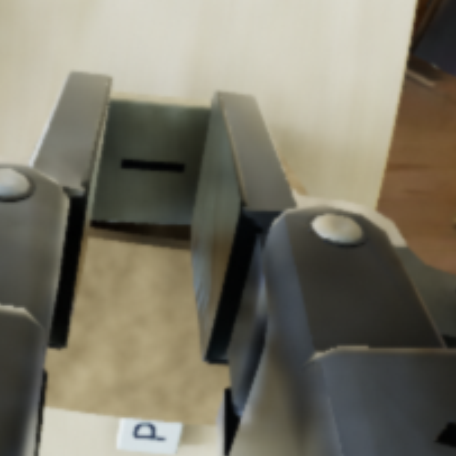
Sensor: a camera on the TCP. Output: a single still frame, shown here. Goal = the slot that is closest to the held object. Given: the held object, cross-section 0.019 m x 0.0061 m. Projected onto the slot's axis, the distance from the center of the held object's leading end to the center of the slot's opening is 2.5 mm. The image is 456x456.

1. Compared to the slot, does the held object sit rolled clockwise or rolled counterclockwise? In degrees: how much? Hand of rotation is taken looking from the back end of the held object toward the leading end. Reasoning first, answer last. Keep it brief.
Across its leading end, its midline runs from x=77, y=212 to x=197, y=219
Matched to the slot, that would run from x=76, y=207 to x=199, y=224
So it's rolled about 13° counterclockwise
Answer: 13° counterclockwise
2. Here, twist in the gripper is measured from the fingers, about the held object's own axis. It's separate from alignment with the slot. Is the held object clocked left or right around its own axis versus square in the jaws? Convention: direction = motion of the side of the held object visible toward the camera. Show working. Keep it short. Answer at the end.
Across its leading end, its midline runs from x=77, y=212 to x=197, y=219
Square in the fingers, that would run from x=76, y=206 to x=199, y=225
So it's rolled about 14° right
Answer: right
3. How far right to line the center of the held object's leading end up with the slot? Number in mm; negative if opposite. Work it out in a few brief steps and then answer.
Leading end at x=138, y=216, slot at x=152, y=226
Gap along the axis ≈ 2.5 mm
Pushed straight in, it lands at x=135, y=230
Its miss has a component of 15.6 px left
Scale that way ≈ 6.46 px/mm
Offset = 15.6 / 6.46 = 2.4 mm
Answer: 2.4
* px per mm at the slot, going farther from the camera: 2.5
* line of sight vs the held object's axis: 68°
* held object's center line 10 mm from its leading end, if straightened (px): x=148, y=156
